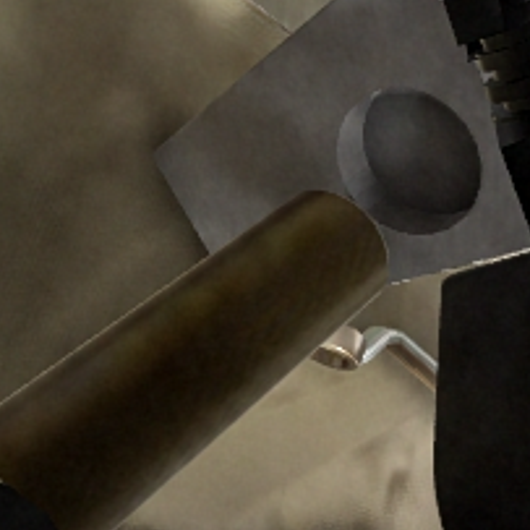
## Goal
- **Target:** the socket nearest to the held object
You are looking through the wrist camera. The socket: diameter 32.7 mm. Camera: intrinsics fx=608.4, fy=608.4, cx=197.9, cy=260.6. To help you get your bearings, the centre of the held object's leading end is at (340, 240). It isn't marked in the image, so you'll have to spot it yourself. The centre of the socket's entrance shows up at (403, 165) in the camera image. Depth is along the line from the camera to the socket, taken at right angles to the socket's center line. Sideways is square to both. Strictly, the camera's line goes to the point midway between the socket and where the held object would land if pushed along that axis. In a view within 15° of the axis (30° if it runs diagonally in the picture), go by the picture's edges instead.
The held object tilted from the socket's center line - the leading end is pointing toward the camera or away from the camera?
Toward
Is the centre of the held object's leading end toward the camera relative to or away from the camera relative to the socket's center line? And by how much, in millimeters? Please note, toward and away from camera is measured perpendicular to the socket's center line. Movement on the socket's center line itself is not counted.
Away, 18 mm
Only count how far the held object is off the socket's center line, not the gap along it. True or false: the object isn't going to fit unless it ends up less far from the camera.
True
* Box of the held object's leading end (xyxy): [295, 187, 392, 290]
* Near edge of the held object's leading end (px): (375, 216)
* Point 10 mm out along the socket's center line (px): (377, 183)
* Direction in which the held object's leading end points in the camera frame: [0.73, -0.51, 0.46]
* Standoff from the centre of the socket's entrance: 10 mm
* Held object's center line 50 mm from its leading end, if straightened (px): (183, 363)
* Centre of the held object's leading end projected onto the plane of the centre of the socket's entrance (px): (366, 220)
